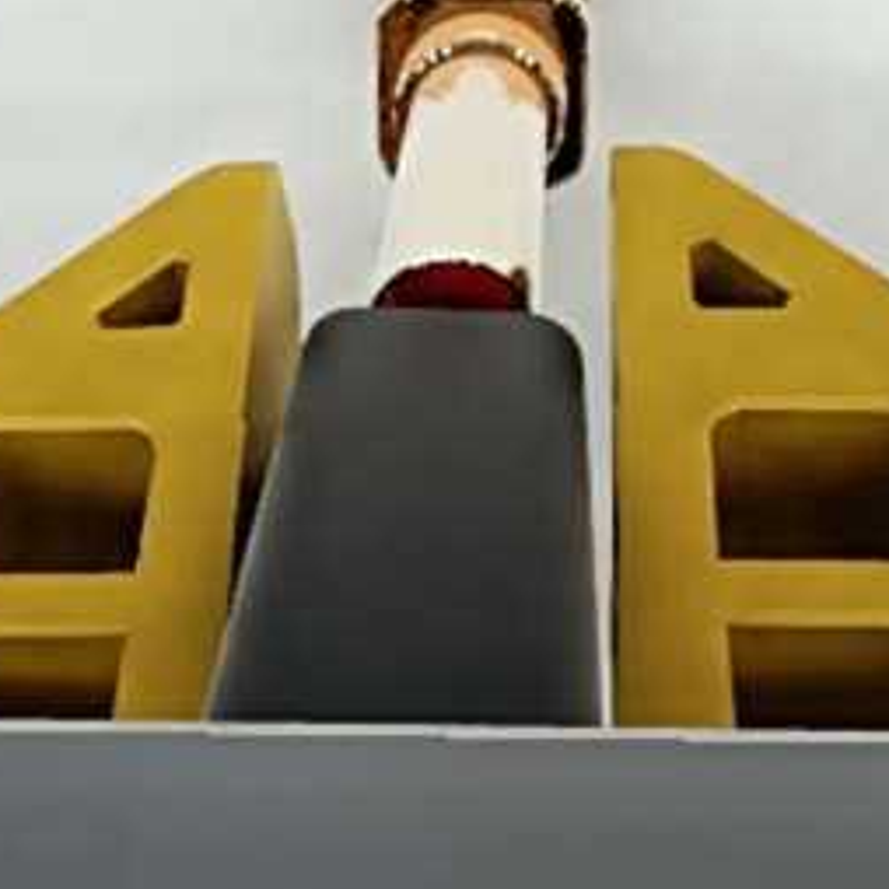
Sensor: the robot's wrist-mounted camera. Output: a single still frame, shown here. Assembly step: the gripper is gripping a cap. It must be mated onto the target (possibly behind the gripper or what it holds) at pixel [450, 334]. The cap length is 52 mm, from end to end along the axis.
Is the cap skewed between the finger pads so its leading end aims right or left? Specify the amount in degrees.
0 degrees
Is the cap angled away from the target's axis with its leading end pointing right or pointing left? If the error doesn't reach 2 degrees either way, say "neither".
neither
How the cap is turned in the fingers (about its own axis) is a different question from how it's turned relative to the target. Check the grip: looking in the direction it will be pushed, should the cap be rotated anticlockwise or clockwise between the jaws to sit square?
It should be rotated anticlockwise between the jaws.
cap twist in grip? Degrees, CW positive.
+3°
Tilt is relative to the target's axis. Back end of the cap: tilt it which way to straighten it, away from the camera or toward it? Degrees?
Away from the camera, 4°
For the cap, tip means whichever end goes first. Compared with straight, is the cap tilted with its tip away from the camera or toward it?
It's tilted with its tip away from the camera.
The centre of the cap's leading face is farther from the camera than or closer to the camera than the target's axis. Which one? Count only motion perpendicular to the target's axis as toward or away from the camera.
Farther
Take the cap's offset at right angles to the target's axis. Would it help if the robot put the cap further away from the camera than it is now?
No
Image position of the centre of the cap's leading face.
(439, 439)
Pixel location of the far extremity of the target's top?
(440, 410)
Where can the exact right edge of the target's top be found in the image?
(537, 345)
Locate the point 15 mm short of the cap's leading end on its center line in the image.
(425, 575)
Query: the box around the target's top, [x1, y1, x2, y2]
[363, 254, 538, 411]
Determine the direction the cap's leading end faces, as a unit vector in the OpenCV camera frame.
[0.13, -0.35, 0.93]
